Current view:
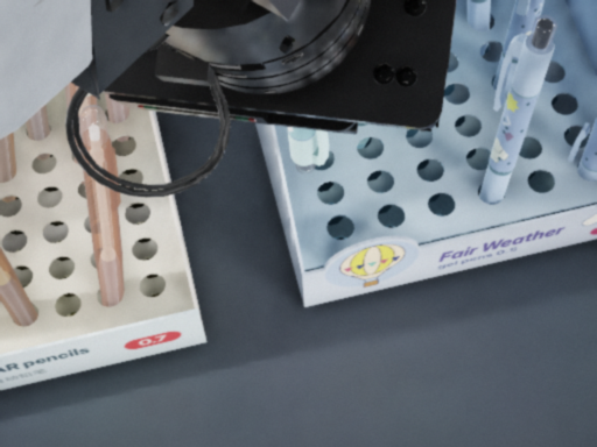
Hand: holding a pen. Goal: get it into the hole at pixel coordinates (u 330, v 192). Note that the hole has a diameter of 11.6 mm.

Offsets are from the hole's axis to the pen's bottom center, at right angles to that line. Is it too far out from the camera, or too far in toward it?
Too far out from the camera, 1.7 mm.
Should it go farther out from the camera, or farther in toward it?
Farther in toward the camera, 1.7 mm.
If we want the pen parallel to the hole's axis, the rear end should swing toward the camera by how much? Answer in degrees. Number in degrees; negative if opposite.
-5
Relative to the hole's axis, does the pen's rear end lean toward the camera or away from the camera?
Toward
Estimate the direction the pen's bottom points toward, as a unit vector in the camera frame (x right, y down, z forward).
[0.05, 0.36, 0.93]
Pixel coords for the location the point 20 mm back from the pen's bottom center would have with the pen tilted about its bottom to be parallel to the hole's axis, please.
[303, 142]
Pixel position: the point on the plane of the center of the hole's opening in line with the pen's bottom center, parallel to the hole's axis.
[307, 190]
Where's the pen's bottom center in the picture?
[305, 166]
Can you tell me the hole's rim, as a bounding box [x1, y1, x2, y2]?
[317, 180, 344, 204]
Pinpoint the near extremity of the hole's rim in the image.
[331, 204]
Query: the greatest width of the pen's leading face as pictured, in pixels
20 px
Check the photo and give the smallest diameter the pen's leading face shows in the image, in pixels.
18 px
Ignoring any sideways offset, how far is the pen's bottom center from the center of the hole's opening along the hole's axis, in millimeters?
21.9 mm
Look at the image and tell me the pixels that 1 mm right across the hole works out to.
2.3
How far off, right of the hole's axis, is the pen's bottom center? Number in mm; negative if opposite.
-9.6
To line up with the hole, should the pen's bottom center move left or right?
Right
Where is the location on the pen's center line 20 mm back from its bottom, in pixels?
[303, 146]
